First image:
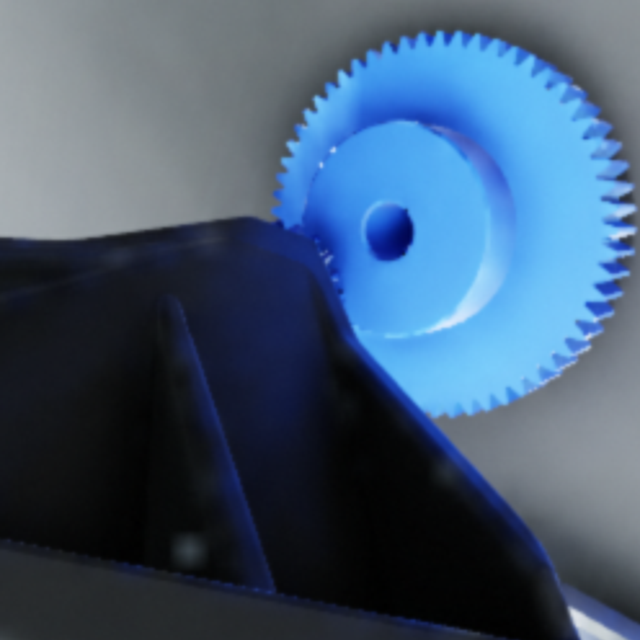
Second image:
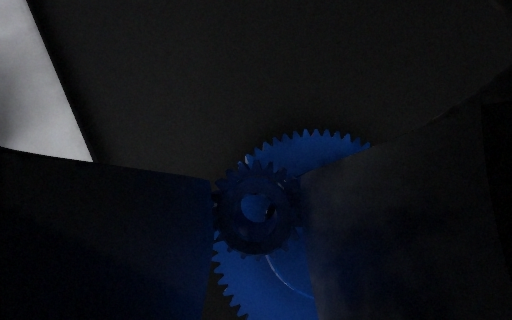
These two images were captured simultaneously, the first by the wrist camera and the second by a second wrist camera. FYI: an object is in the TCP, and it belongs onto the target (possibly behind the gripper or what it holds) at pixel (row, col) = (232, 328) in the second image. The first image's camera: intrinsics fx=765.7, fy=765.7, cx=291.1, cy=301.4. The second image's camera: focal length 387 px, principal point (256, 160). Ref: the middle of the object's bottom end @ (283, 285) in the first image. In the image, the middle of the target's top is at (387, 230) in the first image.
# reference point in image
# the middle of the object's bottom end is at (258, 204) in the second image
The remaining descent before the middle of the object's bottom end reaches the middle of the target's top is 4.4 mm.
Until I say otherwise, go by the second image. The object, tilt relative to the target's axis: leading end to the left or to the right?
Right
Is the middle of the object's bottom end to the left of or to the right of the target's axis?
Left
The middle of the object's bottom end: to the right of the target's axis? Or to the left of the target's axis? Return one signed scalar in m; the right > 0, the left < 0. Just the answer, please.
-0.0182
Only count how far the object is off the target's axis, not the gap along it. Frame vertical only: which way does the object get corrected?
Toward the bottom
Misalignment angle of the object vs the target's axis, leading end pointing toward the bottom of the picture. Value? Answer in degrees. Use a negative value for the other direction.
-15
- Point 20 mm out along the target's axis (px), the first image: (311, 234)
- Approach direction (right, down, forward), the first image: [0.61, -0.09, 0.79]
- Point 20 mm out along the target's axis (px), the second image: (349, 226)
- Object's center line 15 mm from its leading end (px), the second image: (256, 213)
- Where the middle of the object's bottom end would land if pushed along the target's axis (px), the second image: (257, 207)
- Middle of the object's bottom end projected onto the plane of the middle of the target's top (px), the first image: (299, 283)
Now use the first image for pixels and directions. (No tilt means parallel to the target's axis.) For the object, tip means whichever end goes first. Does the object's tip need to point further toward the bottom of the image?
Yes
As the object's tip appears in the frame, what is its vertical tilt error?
Tip tilted up
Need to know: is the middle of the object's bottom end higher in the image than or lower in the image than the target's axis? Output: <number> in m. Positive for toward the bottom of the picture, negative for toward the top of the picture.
0.0073
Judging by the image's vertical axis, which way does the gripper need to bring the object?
Up
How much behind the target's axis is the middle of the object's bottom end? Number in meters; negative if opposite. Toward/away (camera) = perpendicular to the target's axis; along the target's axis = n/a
0.0179
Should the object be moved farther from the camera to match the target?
No
